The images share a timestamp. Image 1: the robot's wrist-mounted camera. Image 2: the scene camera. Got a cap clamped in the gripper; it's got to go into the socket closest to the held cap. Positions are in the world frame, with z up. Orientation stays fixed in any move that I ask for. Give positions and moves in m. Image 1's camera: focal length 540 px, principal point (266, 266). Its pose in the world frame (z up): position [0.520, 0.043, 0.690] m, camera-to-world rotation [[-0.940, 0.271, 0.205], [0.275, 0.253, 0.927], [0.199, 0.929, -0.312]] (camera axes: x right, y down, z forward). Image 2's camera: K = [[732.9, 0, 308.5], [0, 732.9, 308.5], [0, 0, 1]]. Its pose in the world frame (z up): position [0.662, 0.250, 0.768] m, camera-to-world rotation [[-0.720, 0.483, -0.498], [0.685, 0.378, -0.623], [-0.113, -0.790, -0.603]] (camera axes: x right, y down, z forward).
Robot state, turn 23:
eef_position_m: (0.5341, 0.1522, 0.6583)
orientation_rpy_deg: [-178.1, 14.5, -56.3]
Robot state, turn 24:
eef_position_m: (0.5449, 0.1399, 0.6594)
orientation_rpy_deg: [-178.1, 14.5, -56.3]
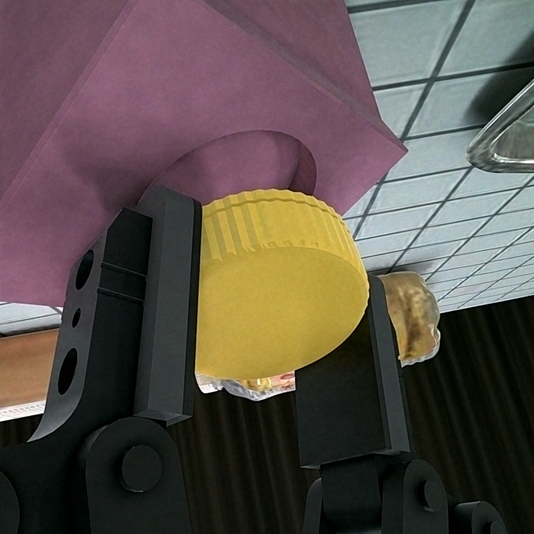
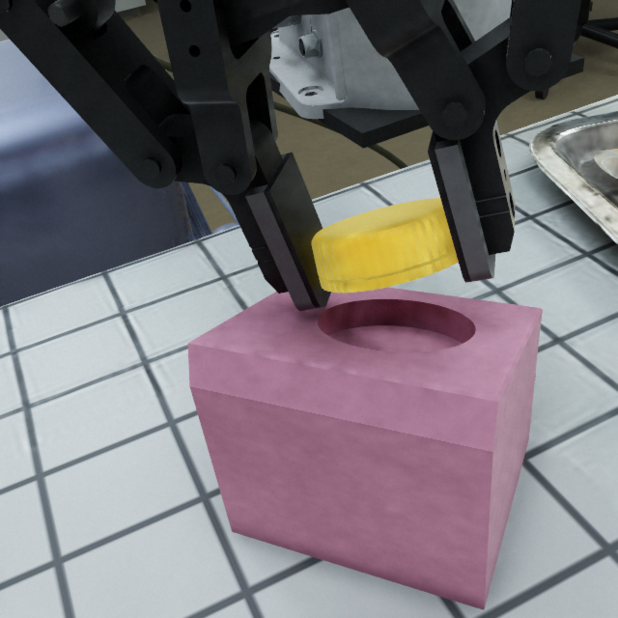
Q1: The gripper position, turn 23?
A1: (0.5341, 0.1522, 0.6583)
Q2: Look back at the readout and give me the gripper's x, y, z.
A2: (0.5449, 0.1399, 0.6594)
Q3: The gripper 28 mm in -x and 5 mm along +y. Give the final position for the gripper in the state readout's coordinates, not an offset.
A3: (0.5169, 0.1449, 0.6594)
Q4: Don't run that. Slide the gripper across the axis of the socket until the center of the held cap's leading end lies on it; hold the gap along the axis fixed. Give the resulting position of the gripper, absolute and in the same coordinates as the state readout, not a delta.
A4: (0.5438, 0.1405, 0.6591)
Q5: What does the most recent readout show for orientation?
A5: [-178.1, 14.5, -56.3]
